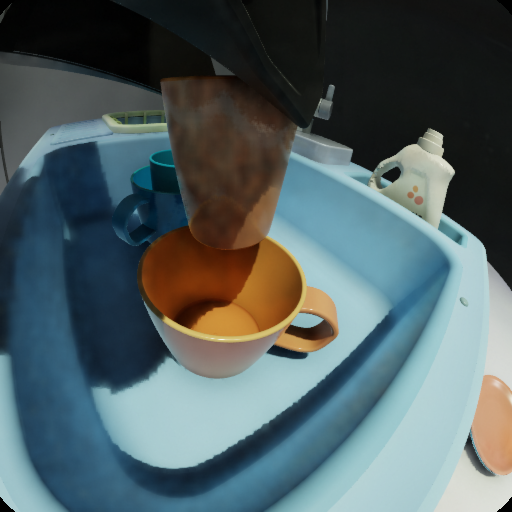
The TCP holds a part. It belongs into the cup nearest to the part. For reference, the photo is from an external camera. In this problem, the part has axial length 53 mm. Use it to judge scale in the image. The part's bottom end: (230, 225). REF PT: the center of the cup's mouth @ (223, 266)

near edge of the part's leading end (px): (226, 251)
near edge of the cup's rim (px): (215, 335)
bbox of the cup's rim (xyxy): [142, 224, 301, 335]
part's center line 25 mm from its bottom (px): (230, 161)
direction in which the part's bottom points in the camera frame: [-0.07, 0.74, 0.67]
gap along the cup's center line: 7.0 mm
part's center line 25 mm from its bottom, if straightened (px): (240, 160)
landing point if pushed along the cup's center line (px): (227, 240)
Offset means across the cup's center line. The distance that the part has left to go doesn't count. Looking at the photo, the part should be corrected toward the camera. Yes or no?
Yes
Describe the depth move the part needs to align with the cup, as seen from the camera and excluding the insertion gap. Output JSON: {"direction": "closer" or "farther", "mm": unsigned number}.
{"direction": "closer", "mm": 16.0}
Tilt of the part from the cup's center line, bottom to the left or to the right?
right
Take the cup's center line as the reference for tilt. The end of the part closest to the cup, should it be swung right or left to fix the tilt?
It should be swung left.
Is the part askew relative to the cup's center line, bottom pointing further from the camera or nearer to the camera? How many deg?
5° further
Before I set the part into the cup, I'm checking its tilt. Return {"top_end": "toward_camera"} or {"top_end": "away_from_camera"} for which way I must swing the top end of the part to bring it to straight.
{"top_end": "away_from_camera"}
